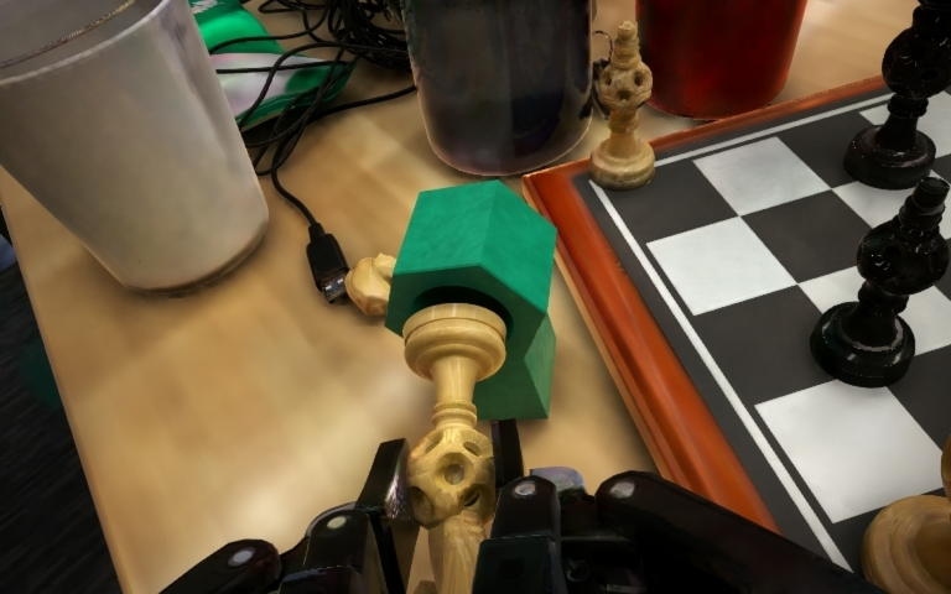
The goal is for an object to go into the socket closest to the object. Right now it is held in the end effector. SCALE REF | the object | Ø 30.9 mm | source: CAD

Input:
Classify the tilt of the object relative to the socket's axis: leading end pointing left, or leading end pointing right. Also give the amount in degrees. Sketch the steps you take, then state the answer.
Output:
Leading end at [454, 332]
50 mm back along its center line: [457, 498]
If it were straight, that would be at [418, 490]
The difference has a component of 40.0 px right
At about 3.96 px/mm, that's 40.0 / 3.96 = 10.1 mm
Its tail end leans asin(10.1 / 50) = 12° that way, so its leading end points left
Answer: 12 degrees left
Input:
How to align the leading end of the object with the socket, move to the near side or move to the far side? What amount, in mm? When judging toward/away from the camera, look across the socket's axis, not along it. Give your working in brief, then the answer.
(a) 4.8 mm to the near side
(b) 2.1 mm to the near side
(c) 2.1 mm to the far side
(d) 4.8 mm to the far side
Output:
Leading end at [454, 332], socket at [461, 320]
Gap along the axis ≈ 3.3 mm
Pushed straight in, it lands at [456, 324]
Its miss has a component of 4.3 px to the far side
Scale that way ≈ 2.01 px/mm
Offset = 4.3 / 2.01 = 2.1 mm
Answer: b
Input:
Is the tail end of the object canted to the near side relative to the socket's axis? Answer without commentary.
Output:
No
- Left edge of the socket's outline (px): [410, 309]
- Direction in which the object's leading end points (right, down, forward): [-0.03, -0.81, 0.58]
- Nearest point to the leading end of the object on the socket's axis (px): [459, 329]
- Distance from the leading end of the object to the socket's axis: 2.5 mm
